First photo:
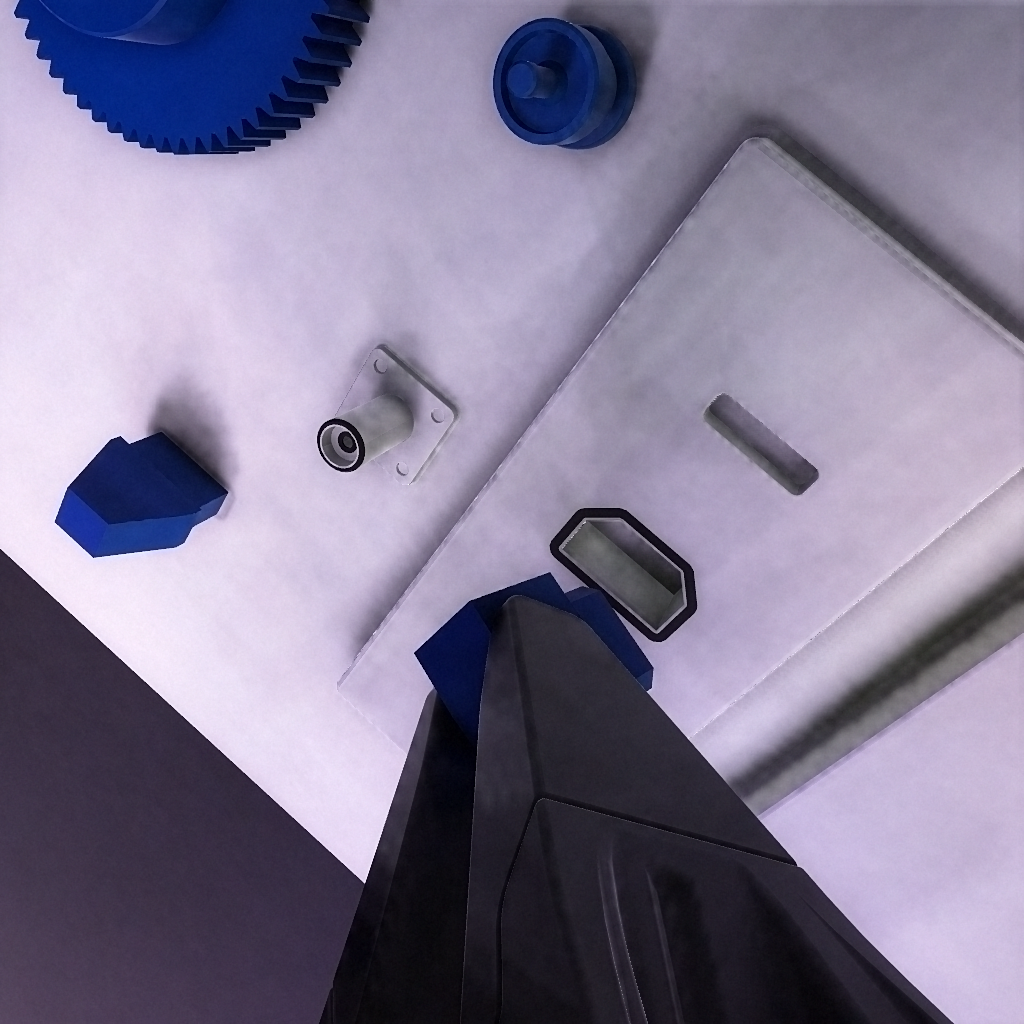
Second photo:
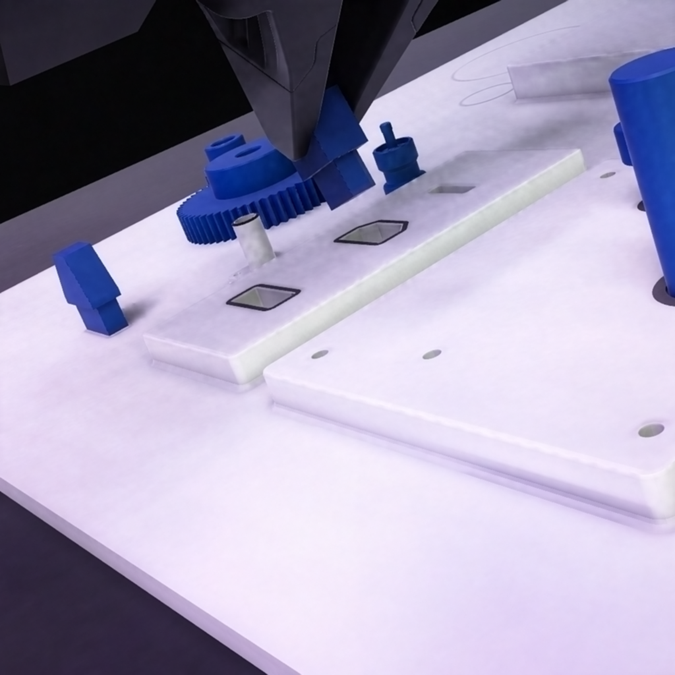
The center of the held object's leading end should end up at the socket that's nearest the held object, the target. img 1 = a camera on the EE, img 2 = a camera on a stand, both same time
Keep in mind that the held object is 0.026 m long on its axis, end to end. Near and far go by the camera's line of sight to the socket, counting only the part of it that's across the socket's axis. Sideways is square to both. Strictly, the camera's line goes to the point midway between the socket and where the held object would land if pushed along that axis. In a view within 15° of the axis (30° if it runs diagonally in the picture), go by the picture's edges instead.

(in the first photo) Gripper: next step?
Swing the held object's tail end 17° to the right and 4° away from the viewer, pivoting on its leading end. Shift the held object 3 mm to the left and 5 mm toward the viewer. Then slide it straight in.
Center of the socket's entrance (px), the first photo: [628, 568]
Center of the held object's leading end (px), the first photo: [607, 643]
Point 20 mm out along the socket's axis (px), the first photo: [585, 635]
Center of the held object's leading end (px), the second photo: [354, 197]
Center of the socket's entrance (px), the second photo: [374, 231]
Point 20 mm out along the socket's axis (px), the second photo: [348, 161]
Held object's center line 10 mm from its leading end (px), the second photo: [335, 162]
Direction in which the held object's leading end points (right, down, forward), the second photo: [0.49, 0.87, 0.07]
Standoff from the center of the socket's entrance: 12 mm
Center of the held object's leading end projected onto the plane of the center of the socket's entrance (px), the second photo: [370, 239]
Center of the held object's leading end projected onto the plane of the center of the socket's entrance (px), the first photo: [631, 603]

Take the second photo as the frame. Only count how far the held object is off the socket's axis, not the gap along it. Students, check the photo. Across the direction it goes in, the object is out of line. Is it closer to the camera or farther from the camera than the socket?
Closer
